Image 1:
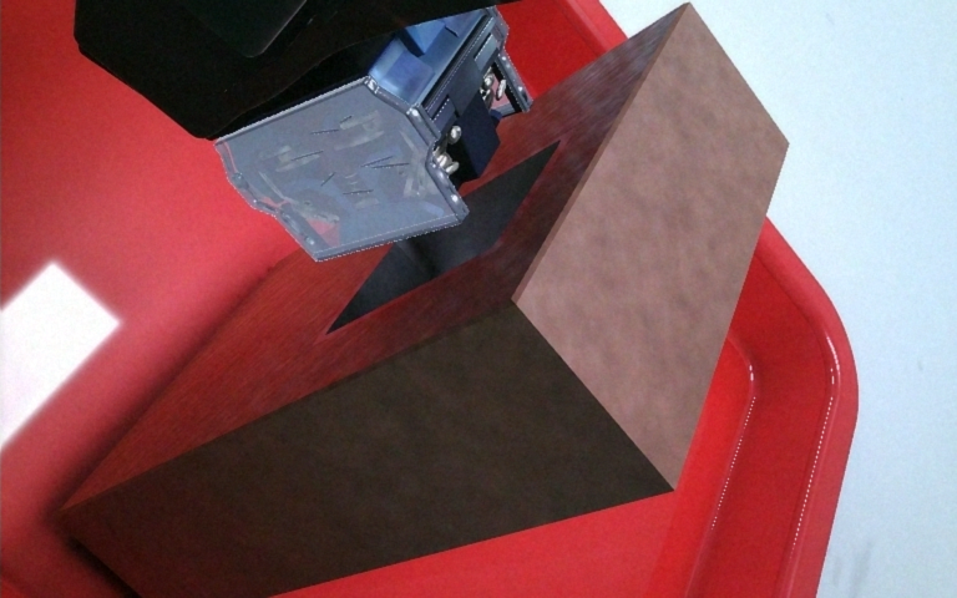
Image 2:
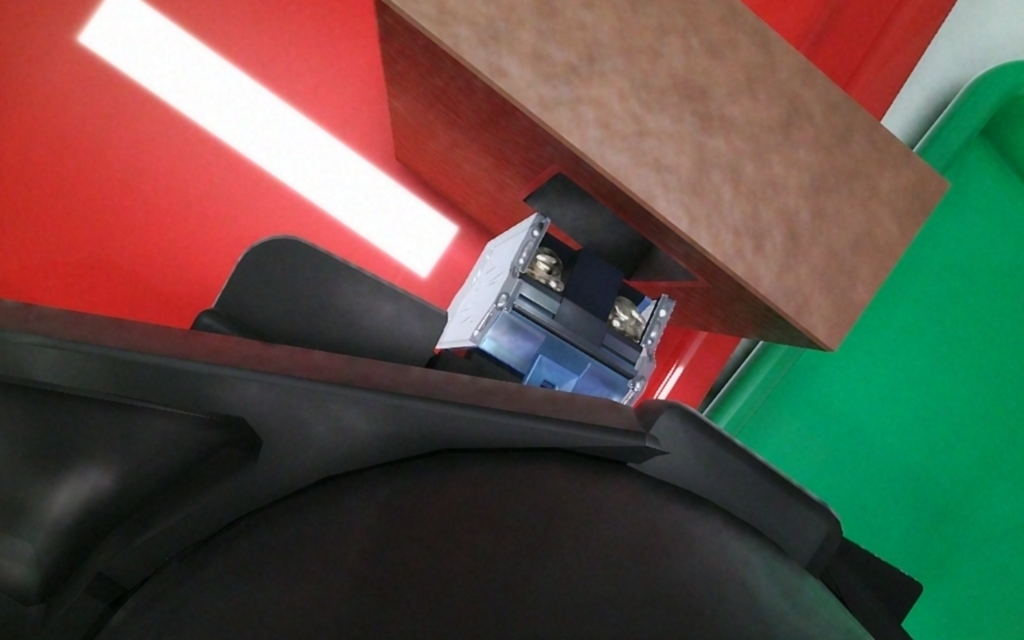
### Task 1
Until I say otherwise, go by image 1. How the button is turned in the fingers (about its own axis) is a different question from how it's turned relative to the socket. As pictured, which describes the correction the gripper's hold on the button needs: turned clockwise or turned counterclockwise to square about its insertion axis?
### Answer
It needs to be turned counterclockwise.
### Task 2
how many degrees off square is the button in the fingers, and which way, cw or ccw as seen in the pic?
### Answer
7° cw
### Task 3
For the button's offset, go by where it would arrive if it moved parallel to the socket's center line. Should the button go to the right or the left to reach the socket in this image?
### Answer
The left
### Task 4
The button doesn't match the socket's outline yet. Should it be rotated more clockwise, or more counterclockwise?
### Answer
It should be rotated more counterclockwise.
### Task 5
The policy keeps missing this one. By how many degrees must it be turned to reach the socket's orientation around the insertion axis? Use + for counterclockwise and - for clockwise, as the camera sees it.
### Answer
4°
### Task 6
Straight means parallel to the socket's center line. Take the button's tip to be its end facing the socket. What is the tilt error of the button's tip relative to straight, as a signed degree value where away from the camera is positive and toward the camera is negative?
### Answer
+11°
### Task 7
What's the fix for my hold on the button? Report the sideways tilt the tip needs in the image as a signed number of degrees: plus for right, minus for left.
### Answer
3°
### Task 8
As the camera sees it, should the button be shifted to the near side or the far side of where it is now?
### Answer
the far side
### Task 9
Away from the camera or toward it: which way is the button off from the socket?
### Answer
toward
